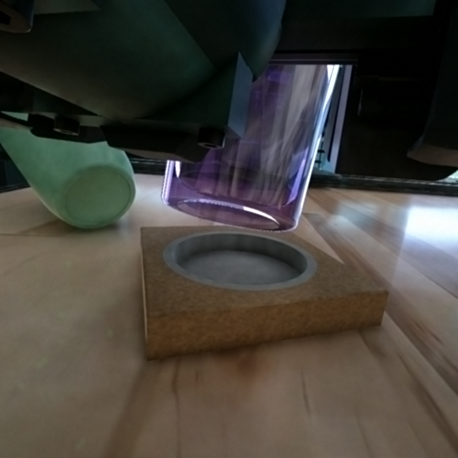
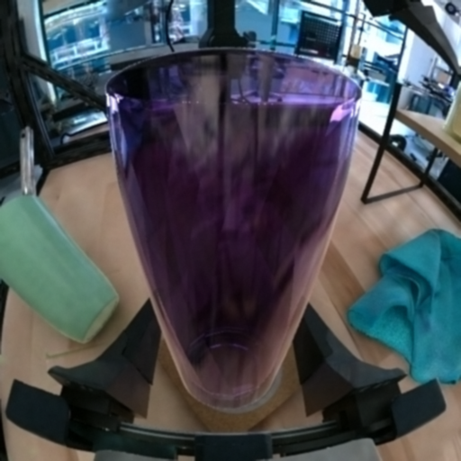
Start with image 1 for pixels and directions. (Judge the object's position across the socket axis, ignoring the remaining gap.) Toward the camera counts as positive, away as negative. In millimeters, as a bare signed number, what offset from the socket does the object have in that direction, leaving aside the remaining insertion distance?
3
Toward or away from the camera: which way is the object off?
Toward the camera
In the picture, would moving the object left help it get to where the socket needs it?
No
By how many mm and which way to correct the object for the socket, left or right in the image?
7 mm right
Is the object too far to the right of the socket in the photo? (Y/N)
N
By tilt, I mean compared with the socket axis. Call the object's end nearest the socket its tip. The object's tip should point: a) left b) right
b
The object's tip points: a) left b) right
a
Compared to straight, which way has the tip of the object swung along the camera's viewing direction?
Toward the camera
